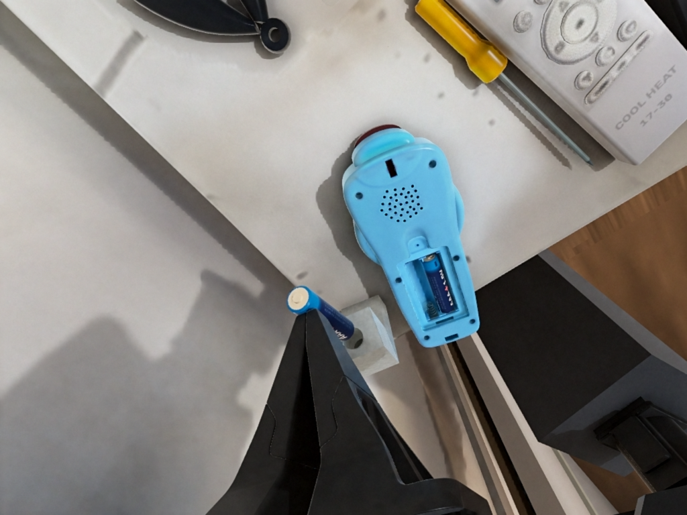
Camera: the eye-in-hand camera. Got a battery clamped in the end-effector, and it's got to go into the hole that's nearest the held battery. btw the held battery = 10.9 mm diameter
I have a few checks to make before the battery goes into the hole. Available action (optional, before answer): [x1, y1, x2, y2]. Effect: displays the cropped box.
[300, 280, 400, 380]
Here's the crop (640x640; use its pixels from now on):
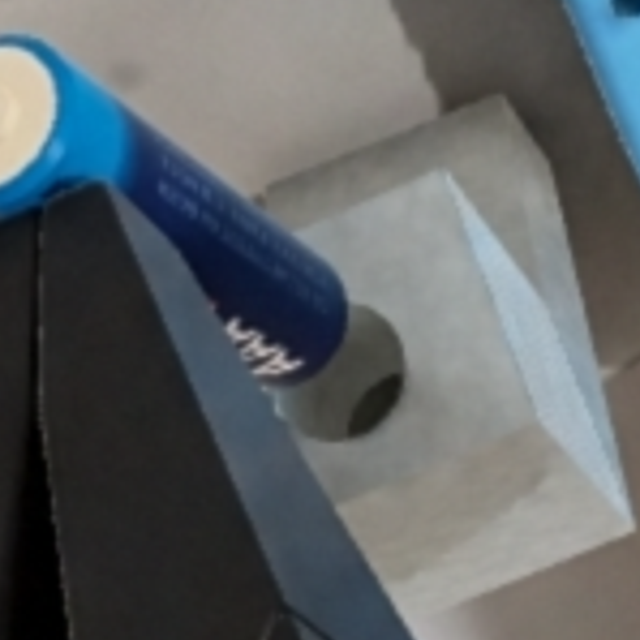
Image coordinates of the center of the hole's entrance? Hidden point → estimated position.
(337,371)
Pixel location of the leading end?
(284,319)
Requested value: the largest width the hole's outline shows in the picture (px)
144 px
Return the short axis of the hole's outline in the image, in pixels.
131 px
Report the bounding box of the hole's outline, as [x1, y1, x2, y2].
[271, 302, 406, 442]
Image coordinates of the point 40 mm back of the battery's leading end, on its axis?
(34,147)
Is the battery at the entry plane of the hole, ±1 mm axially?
no
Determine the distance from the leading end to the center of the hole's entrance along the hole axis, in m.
0.0231 m
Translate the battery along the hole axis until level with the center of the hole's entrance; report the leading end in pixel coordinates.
(369,396)
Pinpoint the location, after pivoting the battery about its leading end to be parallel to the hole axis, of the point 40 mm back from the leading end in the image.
(79,133)
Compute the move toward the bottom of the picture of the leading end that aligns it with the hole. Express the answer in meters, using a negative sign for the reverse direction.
-0.0024
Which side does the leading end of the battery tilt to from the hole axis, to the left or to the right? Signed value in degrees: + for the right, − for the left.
4
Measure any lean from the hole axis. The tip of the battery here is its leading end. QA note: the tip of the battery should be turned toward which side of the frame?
Left
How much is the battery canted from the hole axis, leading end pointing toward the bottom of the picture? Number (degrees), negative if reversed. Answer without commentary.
-1
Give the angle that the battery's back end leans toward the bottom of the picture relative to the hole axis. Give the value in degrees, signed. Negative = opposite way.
1
